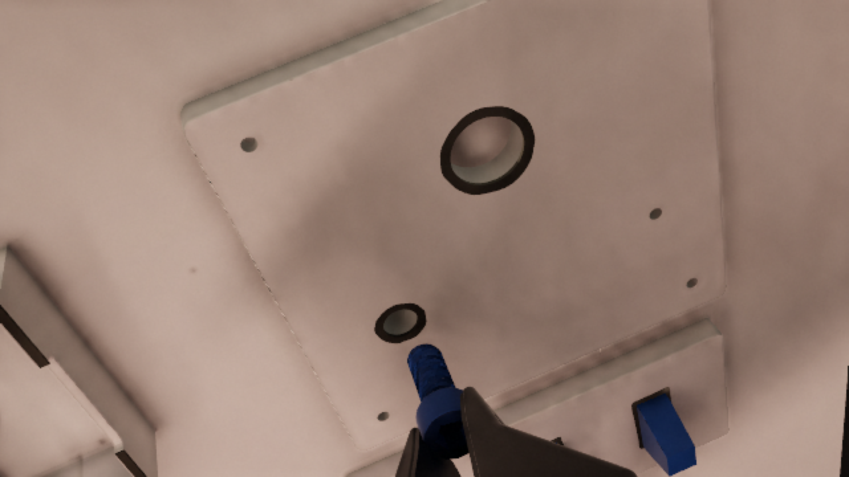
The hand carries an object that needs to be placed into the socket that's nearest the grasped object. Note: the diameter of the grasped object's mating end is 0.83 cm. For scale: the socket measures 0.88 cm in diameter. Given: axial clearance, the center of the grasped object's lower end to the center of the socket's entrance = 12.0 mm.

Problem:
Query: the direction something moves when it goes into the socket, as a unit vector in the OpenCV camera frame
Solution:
[-0.29, -0.57, 0.77]
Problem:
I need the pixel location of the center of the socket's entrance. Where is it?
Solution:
(400, 323)
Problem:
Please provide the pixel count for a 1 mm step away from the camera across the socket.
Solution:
3.0
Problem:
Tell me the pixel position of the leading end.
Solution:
(424, 358)
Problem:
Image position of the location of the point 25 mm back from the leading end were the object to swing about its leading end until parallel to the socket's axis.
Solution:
(458, 437)
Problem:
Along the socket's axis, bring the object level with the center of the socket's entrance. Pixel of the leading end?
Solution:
(410, 325)
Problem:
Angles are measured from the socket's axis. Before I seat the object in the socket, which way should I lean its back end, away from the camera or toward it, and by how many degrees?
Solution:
Away from the camera, by 10 degrees.
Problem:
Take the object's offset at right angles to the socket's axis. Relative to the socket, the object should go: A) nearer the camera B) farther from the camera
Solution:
A
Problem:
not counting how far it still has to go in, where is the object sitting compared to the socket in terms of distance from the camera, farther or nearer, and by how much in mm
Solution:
farther, 1.8 mm
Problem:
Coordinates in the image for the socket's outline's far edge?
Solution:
(406, 335)
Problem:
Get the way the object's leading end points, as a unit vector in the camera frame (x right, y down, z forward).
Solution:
[-0.22, -0.44, 0.87]
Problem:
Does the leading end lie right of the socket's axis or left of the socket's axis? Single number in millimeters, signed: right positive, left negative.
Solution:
2.0
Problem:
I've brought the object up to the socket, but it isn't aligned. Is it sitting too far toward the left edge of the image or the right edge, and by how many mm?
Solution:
The right edge, 2.0 mm
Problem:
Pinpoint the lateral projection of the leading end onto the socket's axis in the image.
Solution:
(414, 356)
